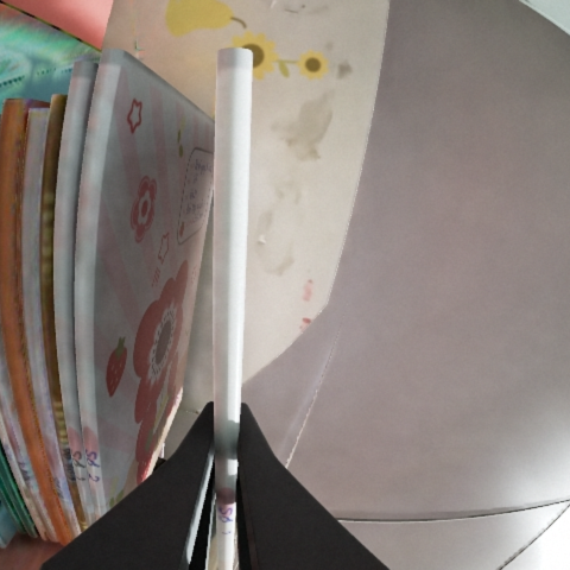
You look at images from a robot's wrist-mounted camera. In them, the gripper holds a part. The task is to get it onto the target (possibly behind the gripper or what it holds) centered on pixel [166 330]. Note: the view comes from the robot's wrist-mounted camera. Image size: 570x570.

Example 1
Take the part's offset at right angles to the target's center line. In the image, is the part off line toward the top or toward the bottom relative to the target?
Toward the bottom
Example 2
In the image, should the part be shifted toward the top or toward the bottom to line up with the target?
Toward the top
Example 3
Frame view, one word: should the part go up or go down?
up
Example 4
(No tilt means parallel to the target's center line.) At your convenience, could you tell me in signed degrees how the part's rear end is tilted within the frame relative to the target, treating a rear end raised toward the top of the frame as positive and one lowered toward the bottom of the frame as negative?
+11°
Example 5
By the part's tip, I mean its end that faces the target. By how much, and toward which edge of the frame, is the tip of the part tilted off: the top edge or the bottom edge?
11° toward the bottom edge
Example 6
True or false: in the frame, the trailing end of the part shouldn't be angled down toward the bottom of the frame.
False
